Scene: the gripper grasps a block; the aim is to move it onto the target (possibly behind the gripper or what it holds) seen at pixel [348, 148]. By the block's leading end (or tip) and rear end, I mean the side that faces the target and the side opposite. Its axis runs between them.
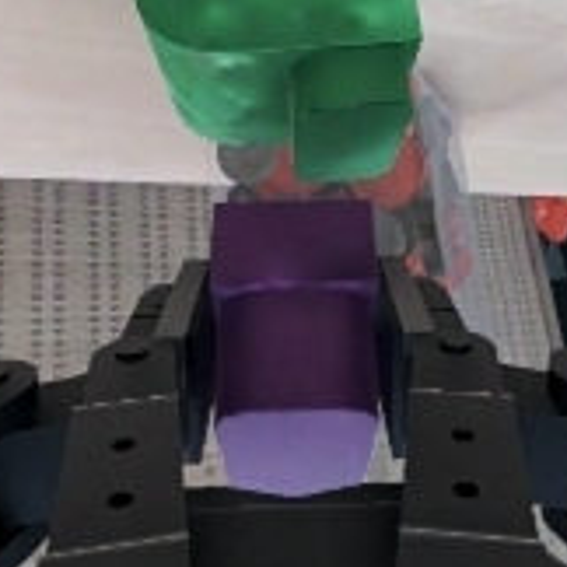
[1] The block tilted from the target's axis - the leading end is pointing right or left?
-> right
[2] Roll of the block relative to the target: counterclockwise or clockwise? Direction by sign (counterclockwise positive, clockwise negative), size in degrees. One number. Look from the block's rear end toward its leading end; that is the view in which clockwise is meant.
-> 0
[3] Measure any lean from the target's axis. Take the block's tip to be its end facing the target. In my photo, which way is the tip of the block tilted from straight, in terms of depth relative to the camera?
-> Away from the camera
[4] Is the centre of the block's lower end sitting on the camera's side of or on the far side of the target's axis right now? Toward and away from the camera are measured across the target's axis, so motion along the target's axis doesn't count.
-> camera's side
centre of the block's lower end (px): (294, 277)
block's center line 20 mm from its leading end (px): (295, 364)
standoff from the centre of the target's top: 32 mm
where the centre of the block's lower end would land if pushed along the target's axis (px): (281, 141)
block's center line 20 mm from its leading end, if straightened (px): (303, 370)
